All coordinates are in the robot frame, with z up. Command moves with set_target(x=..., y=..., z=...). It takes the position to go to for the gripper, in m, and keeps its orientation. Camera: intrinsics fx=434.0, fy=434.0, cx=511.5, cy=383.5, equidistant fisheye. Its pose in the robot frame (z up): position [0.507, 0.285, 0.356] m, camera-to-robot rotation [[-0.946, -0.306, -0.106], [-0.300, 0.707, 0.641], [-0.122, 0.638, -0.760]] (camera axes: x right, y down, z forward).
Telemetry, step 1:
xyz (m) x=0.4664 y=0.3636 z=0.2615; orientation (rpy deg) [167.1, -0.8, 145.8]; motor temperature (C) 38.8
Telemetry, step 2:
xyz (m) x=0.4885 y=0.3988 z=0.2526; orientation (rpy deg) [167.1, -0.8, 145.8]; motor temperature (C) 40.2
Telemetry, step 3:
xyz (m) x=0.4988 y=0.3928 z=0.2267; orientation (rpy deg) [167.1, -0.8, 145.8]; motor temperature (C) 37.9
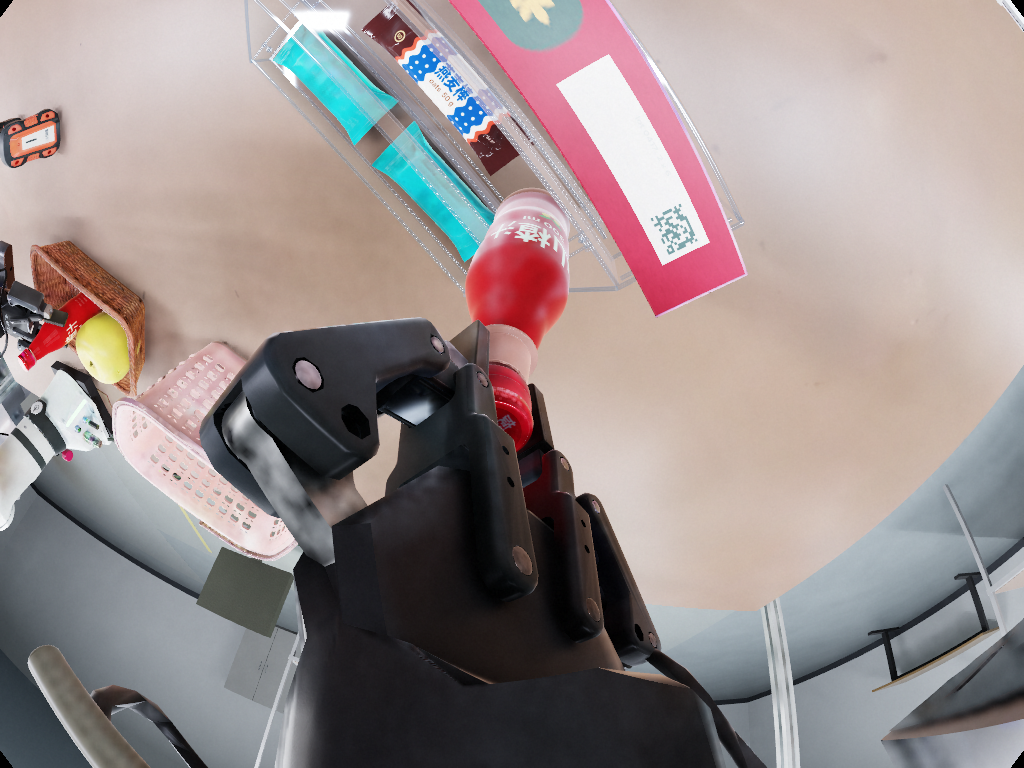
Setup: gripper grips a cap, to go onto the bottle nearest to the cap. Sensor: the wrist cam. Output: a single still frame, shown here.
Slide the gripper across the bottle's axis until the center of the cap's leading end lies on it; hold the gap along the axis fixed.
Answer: set_target(x=0.4988, y=0.3902, z=0.2267)
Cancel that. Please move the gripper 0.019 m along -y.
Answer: set_target(x=0.4988, y=0.3738, z=0.2267)
